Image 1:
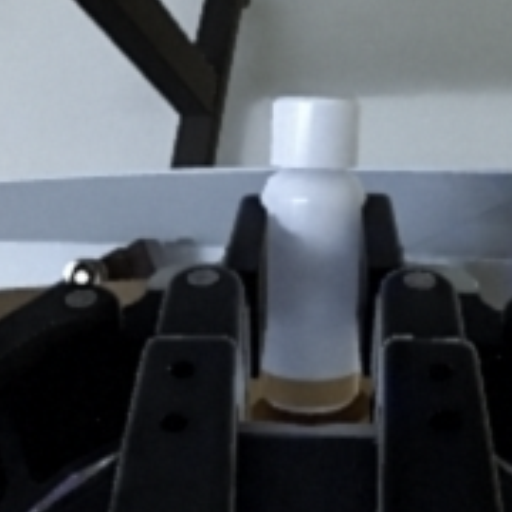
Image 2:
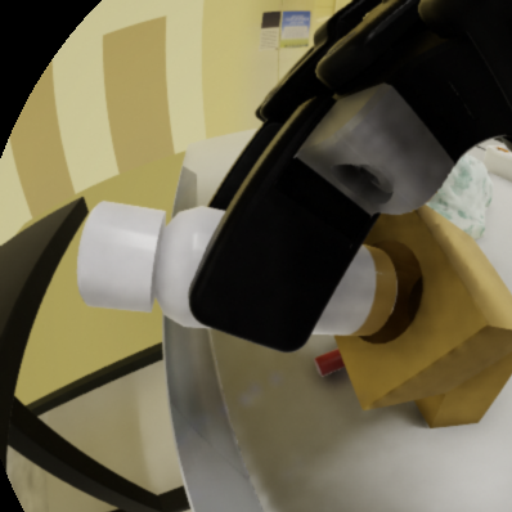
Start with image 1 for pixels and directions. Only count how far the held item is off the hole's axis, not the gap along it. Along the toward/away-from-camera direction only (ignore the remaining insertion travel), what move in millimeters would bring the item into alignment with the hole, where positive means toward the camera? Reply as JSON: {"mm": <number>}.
{"mm": 0.7}
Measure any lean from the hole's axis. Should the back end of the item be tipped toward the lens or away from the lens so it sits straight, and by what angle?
Toward the lens, 4°
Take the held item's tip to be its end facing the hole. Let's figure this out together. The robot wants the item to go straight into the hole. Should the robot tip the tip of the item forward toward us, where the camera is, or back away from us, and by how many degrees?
Back away from us, 4 degrees.
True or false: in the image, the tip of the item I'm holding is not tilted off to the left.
False
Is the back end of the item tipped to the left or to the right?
right
